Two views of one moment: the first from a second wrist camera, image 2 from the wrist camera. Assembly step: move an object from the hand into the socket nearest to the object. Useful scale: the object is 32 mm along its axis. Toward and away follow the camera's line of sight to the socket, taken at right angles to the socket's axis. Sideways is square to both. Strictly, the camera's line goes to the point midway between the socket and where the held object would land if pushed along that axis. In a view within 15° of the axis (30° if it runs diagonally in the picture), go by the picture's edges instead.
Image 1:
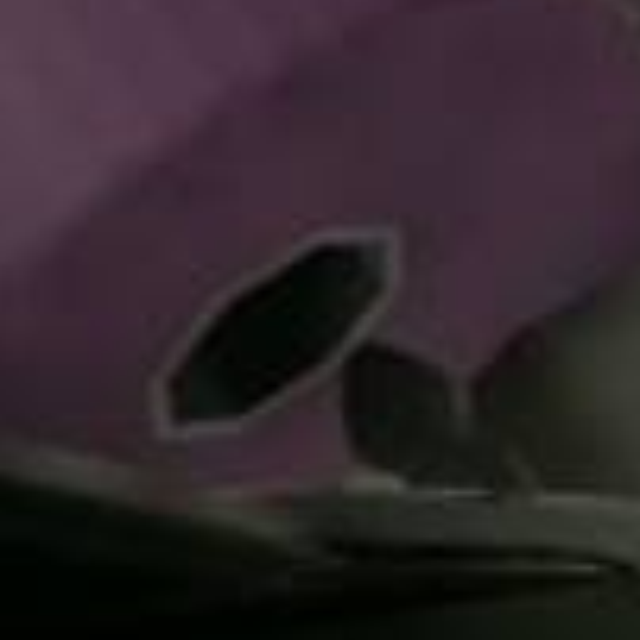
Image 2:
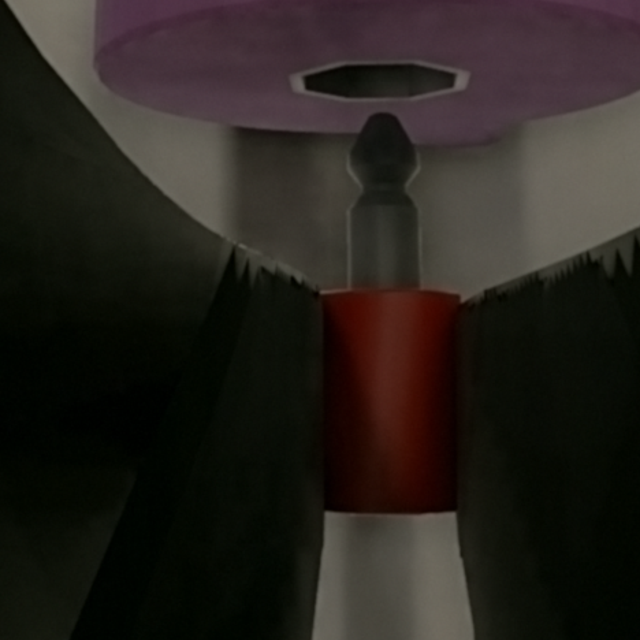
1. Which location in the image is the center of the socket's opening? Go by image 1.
(279, 333)

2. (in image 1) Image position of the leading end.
(356, 353)

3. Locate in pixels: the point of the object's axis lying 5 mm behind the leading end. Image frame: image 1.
(416, 434)

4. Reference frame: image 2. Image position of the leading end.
(382, 114)

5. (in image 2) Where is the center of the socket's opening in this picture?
(379, 82)

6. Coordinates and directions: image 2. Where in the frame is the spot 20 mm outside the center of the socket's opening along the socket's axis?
(383, 332)

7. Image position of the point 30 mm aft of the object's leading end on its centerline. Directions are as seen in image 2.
(387, 487)

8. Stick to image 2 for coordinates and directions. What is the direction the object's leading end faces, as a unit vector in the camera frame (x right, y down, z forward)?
[0.00, -0.96, 0.27]

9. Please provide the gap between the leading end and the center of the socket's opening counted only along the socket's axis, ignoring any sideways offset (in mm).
2 mm

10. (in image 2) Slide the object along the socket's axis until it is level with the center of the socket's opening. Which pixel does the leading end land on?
(382, 93)

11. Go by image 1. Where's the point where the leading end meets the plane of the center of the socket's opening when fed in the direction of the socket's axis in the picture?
(334, 325)

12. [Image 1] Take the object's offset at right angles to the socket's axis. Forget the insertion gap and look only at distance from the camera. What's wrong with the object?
Too far from the camera.

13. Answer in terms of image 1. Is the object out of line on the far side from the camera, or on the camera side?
On the far side from the camera, 4 mm.

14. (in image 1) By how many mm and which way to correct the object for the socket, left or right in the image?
2 mm left

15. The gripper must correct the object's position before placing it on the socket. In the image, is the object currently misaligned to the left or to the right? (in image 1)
To the right

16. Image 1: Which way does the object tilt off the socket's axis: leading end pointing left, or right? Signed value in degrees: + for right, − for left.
1
